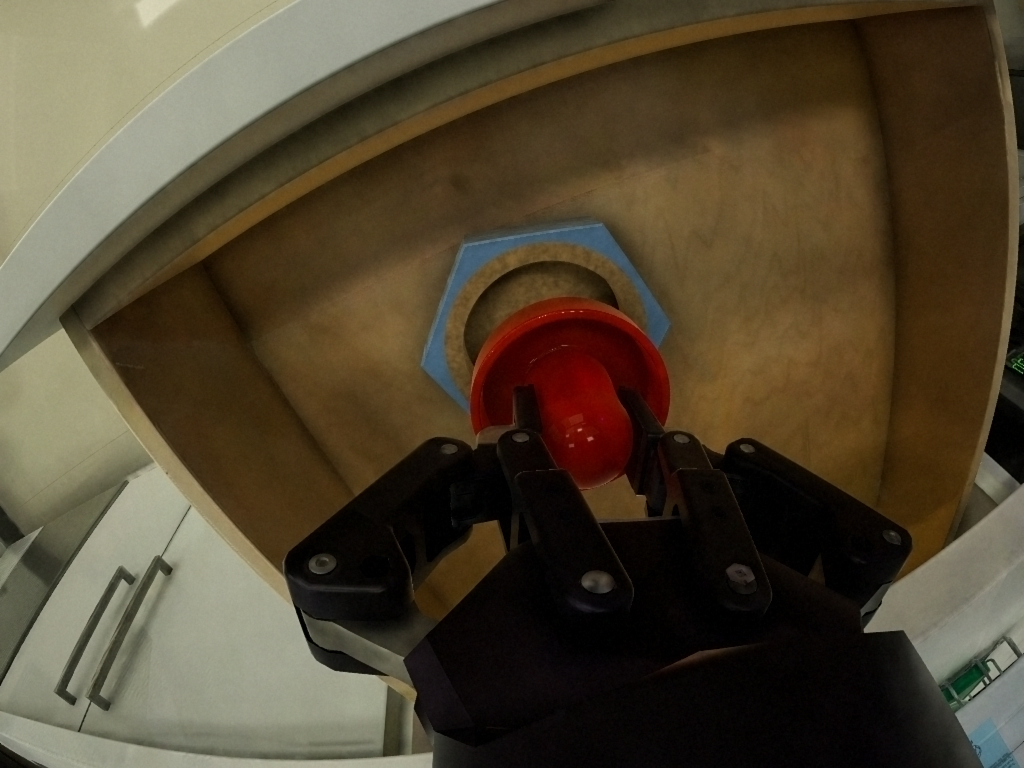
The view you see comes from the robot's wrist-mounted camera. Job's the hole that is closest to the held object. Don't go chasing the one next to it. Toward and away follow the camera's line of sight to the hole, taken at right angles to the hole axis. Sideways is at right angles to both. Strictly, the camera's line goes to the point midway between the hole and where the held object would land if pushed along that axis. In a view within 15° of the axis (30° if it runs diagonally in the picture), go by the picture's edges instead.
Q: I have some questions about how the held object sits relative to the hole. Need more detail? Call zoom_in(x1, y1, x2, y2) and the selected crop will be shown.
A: zoom_in(330, 210, 690, 570)
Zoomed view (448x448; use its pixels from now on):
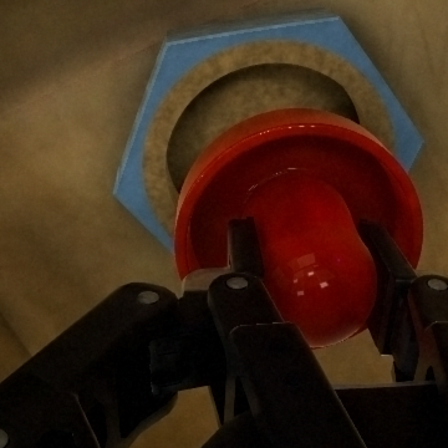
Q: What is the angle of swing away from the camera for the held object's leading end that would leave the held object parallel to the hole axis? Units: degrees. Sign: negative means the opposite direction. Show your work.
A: Leading end at (293, 221)
50 mm back along its center line: (320, 302)
If it were straight, that would be at (328, 315)
The difference has a component of 14.4 px towards the camera
At about 3.13 px/mm, that's 14.4 / 3.13 = 4.6 mm
Its tail end leans asin(4.6 / 50) = 5° that way, so its leading end points away from the camera
Final answer: -5
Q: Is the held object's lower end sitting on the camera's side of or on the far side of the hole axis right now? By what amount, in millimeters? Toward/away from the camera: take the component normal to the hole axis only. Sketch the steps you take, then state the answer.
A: Leading end at (293, 221), hole at (272, 167)
Gap along the axis ≈ 27.5 mm
Pushed straight in, it lands at (279, 185)
Its miss has a component of 19.5 px away from the camera
Scale that way ≈ 2.53 px/mm
Offset = 19.5 / 2.53 = 7.7 mm
Final answer: far side, 7.7 mm
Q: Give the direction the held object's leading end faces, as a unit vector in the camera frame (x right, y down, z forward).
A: [-0.03, -0.39, 0.92]
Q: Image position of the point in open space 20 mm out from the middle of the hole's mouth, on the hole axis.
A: (281, 191)
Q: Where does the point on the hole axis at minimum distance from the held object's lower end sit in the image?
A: (285, 201)
